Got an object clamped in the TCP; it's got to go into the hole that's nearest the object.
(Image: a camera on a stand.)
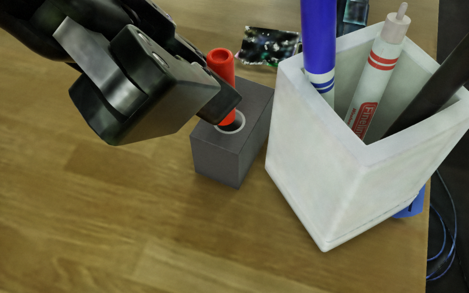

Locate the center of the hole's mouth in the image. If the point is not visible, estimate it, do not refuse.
[229, 120]

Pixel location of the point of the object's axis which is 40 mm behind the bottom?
[220, 63]

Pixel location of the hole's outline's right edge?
[242, 120]

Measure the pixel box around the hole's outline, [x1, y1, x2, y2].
[215, 110, 242, 131]

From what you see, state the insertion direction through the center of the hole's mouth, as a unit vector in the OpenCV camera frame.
[0.00, 0.57, 0.82]

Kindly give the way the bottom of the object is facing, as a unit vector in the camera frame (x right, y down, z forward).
[0.01, 0.61, 0.79]

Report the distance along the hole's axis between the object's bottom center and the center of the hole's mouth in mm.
6 mm

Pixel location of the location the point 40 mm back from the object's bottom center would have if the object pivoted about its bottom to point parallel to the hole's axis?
[220, 66]

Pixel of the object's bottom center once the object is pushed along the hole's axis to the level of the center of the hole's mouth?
[223, 122]

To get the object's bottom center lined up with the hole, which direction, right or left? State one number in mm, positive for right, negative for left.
3

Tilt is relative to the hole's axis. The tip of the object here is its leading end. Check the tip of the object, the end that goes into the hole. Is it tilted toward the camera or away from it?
Toward the camera

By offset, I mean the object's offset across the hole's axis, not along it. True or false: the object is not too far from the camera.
True
